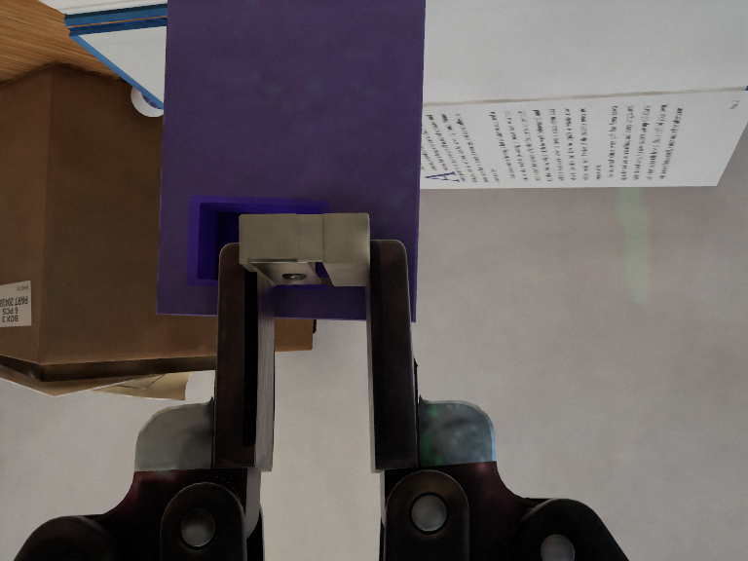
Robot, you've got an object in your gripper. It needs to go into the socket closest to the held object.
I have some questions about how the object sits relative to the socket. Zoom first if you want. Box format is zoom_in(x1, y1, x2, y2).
zoom_in(70, 80, 530, 540)
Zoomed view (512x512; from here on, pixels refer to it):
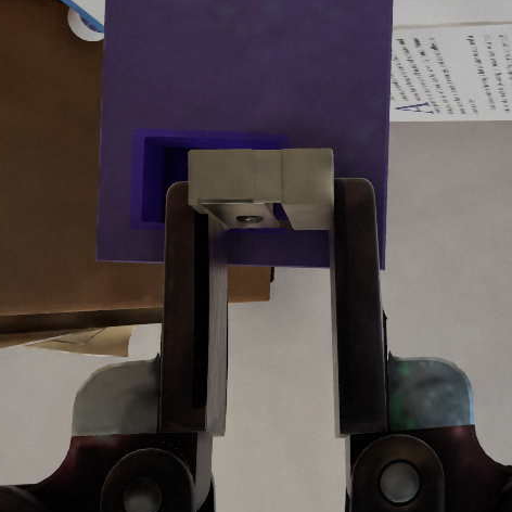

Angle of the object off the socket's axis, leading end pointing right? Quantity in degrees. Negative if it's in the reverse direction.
1.2

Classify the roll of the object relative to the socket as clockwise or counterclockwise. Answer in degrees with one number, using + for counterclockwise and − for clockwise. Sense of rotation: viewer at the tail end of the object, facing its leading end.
2.4

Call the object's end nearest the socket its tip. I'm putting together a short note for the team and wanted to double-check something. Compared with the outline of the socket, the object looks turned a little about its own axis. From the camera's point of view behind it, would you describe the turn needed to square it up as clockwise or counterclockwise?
Clockwise

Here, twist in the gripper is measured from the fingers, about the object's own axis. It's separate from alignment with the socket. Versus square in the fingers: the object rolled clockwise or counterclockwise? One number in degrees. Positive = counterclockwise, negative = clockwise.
-1.1

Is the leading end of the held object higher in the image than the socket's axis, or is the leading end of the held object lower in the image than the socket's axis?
lower

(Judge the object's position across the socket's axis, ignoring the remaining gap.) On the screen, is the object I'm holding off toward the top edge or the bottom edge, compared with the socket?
bottom

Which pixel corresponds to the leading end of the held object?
(277, 198)

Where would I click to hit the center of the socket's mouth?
(209, 181)

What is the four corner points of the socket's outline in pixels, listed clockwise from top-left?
(144, 136), (278, 140), (275, 227), (141, 222)

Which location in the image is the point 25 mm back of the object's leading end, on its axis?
(263, 191)

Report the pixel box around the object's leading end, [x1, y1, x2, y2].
[220, 166, 334, 230]

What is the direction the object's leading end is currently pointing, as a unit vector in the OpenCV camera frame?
[0.00, 0.01, 1.00]

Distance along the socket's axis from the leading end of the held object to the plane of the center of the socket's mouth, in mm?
Unclear when looking along the axis: roughly 0 to 14 mm. A side view would settle it.

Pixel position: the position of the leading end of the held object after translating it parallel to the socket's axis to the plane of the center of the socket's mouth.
(280, 201)

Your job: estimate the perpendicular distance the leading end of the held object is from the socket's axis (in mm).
13.7 mm
